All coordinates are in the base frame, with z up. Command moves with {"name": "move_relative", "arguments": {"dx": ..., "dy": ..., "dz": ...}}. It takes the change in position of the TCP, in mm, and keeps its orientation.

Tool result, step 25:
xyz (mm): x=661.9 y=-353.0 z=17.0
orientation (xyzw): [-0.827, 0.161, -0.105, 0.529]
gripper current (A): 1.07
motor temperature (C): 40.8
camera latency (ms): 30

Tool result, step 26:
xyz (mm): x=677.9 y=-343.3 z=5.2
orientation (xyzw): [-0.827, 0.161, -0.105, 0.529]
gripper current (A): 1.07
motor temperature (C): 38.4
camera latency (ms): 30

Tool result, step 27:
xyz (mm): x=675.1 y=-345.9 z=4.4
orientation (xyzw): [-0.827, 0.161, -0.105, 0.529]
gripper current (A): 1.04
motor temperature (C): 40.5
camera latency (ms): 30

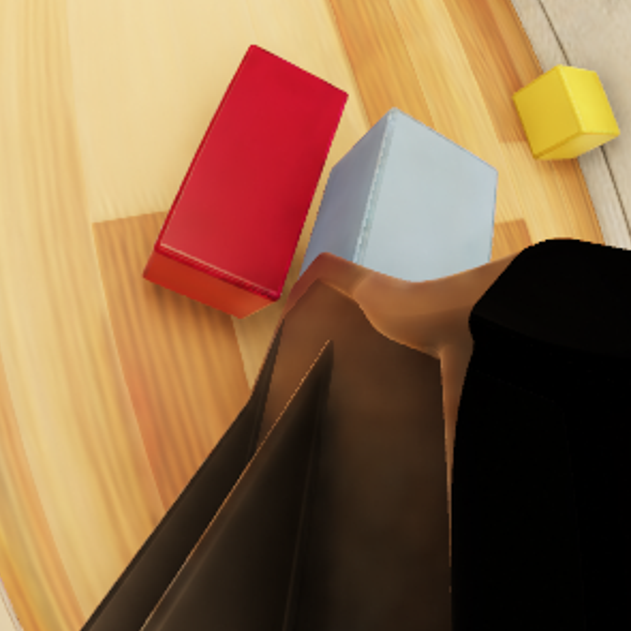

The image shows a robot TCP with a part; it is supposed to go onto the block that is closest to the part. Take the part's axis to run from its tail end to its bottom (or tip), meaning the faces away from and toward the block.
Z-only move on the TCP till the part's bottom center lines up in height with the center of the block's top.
{"name": "move_relative", "arguments": {"dx": 0.0, "dy": 0.0, "dz": -6.1}}
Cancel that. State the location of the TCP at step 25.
x=661.9 y=-353.0 z=17.0
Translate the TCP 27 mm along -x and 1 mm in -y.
{"name": "move_relative", "arguments": {"dx": -27.0, "dy": -1.0, "dz": 0.0}}
